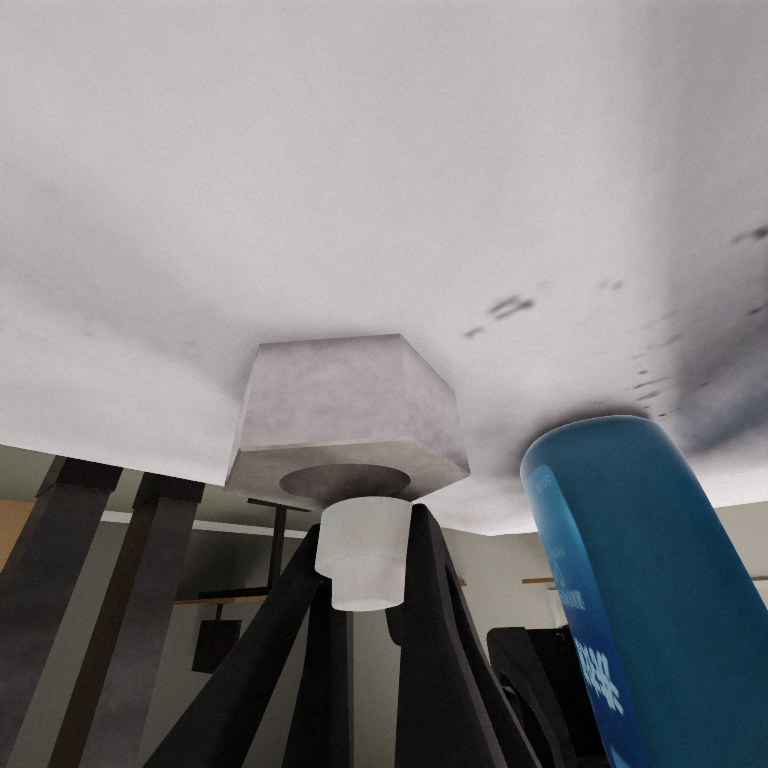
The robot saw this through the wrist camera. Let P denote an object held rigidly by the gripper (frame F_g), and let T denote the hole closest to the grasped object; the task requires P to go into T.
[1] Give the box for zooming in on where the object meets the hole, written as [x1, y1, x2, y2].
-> [210, 440, 490, 720]
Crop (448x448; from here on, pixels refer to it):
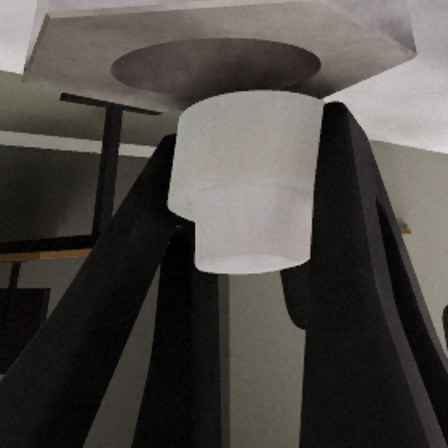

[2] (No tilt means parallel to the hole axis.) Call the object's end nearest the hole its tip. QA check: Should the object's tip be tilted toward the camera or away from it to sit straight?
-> The tip should be tilted 10° toward the camera.

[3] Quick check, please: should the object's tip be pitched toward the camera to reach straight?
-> Yes

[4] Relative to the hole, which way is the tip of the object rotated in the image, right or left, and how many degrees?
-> Right, 2 degrees

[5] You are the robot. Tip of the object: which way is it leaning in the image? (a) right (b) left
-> a

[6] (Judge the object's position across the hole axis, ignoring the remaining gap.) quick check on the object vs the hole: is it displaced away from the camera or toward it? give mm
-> away from the camera, 21 mm

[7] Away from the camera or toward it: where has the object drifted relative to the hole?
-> Away from it
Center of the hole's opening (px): x=218, y=71
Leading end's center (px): x=261, y=125
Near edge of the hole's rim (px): x=213, y=37
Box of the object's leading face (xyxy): [178, 90, 343, 153]
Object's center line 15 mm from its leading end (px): x=261, y=213
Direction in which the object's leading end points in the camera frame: [-0.02, -0.73, 0.68]
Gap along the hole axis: 5 mm
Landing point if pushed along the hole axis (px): x=260, y=99
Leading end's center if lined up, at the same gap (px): x=217, y=102
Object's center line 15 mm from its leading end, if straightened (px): x=264, y=215
